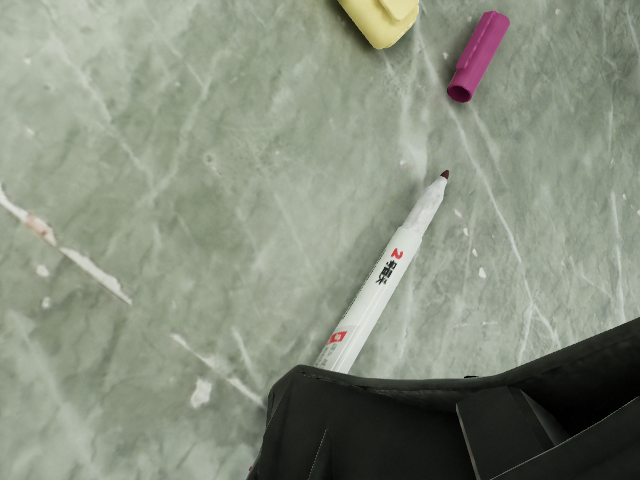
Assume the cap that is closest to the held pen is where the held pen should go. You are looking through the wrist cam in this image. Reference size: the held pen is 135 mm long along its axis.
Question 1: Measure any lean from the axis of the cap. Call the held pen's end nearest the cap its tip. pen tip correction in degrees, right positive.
-4
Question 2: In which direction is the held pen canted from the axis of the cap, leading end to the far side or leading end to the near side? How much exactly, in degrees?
far side, 12°
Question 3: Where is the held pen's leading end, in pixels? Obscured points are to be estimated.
[447, 170]
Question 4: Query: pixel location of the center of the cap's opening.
[459, 93]
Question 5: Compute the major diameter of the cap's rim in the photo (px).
22 px
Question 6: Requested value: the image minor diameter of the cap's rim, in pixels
14 px
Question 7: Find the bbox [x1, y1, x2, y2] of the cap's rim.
[448, 86, 470, 101]
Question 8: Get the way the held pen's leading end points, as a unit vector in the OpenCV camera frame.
[0.52, -0.75, 0.41]
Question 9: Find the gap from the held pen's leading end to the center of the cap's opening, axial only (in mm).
33 mm
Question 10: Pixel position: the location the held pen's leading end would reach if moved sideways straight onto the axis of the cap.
[426, 157]
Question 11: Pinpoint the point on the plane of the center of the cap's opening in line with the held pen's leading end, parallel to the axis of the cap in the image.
[479, 106]
